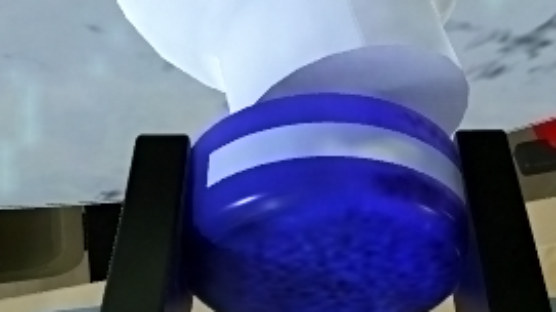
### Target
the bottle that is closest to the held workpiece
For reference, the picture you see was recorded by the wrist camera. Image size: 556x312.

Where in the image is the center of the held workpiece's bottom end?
(324, 179)

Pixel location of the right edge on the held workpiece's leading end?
(461, 161)

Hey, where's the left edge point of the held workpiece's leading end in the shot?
(190, 197)

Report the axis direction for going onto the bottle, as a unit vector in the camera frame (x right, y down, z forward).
[-0.26, -0.74, 0.62]

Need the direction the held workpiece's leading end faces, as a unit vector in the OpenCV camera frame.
[-0.04, -0.74, 0.67]

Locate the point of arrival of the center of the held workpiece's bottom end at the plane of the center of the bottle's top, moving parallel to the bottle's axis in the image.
(311, 135)

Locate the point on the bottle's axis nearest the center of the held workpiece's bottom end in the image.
(371, 170)

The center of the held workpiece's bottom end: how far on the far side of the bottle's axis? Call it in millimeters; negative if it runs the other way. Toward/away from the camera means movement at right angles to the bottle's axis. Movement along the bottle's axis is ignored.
-1.5

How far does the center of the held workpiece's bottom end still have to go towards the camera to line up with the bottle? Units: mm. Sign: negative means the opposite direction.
-1.5

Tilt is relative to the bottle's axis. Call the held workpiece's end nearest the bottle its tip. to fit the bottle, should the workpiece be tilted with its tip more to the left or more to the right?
left

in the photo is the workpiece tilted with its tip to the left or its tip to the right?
right

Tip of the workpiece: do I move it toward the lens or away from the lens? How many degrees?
Toward the lens, 4°

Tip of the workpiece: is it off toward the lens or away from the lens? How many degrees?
Away from the lens, 4°

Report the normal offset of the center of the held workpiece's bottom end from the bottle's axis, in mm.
7.1 mm
